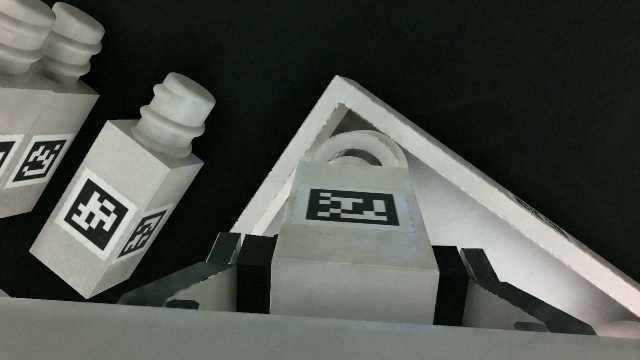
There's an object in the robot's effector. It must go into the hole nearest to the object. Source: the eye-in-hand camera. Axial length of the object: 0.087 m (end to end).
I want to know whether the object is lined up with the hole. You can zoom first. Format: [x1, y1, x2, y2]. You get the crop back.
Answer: [190, 60, 440, 310]
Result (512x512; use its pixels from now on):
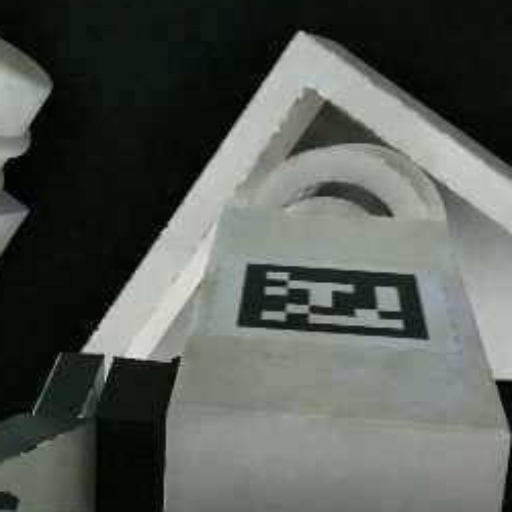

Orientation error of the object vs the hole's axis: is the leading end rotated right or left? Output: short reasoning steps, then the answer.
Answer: Leading end at [324, 256]
50 mm back along its center line: [325, 391]
If it were straight, that would be at [249, 304]
The difference has a component of 72.4 px right
At about 8.28 px/mm, that's 72.4 / 8.28 = 8.7 mm
Its tail end leans asin(8.7 / 50) = 10° that way, so its leading end points left
=> Left

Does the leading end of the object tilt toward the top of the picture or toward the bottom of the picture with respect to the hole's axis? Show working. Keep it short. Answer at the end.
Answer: Leading end at [324, 256]
50 mm back along its center line: [325, 391]
If it were straight, that would be at [249, 304]
The difference has a component of 87.4 px toward the bottom of the picture
At about 8.33 px/mm, that's 87.4 / 8.33 = 10.5 mm
Its tail end leans asin(10.5 / 50) = 12° that way, so its leading end points toward the top of the picture
=> Up
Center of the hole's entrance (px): [339, 254]
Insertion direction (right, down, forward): [0.22, -0.11, 0.97]
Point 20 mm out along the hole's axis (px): [317, 269]

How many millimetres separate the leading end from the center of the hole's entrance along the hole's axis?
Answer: Can't tell exactly from nearly end-on: about 0 to 12 mm. A side view would settle it.
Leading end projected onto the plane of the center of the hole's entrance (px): [329, 252]
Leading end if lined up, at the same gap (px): [334, 257]
